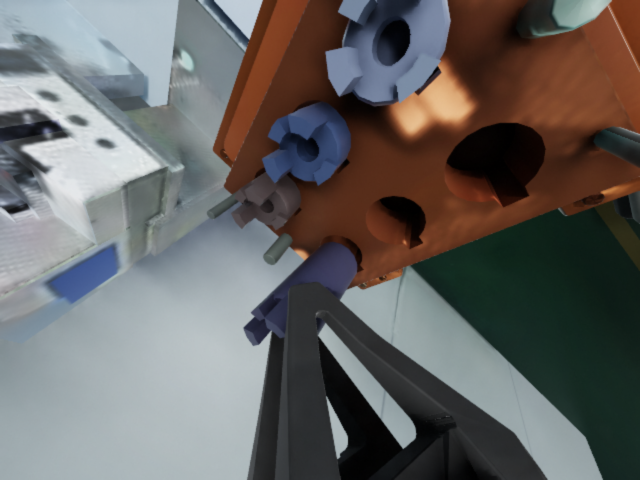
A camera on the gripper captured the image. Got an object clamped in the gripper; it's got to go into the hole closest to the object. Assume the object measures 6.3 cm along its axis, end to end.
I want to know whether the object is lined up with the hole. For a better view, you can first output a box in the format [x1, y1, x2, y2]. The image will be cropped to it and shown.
[190, 170, 420, 400]
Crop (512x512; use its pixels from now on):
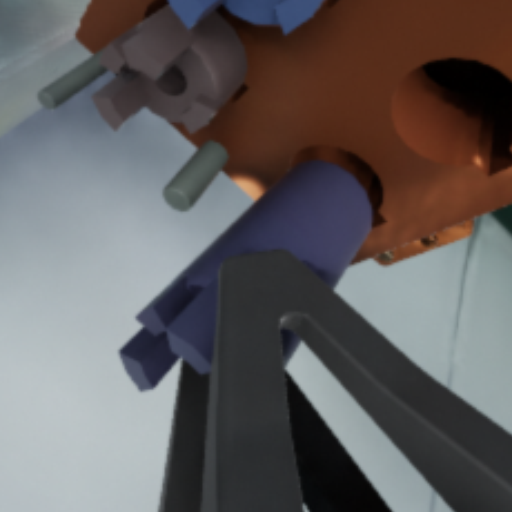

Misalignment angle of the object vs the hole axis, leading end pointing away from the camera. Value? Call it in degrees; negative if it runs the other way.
7

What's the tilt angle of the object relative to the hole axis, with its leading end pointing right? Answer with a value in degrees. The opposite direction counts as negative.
9
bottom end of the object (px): [324, 203]
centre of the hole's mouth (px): [339, 189]
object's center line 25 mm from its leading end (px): [280, 257]
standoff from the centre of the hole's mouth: 7.6 mm
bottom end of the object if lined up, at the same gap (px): [331, 207]
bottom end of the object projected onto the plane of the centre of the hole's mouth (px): [333, 185]
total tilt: 12°
